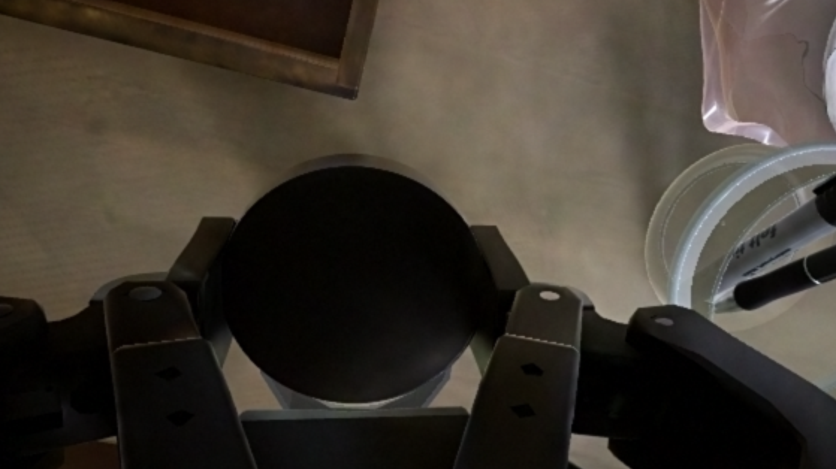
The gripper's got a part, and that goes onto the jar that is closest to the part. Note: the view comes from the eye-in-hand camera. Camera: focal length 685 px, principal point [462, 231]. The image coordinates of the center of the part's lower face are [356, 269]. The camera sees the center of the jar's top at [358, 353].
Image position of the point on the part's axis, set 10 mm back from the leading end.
[356, 288]
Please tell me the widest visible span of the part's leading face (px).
247
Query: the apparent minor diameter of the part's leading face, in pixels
222
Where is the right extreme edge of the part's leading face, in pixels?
[476, 269]
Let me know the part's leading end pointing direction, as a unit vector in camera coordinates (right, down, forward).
[-0.15, -0.32, 0.93]
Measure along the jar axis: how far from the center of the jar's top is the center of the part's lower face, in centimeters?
0.8 cm
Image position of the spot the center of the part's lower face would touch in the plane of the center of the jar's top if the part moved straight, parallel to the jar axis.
[356, 257]
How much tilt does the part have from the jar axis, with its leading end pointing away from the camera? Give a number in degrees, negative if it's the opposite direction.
-1
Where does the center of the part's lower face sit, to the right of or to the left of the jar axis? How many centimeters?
0.1 cm left
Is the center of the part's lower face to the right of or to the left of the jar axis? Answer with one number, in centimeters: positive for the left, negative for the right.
+0.1
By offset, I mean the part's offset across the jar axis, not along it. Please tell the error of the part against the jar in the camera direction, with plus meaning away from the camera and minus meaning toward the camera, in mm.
-24 mm
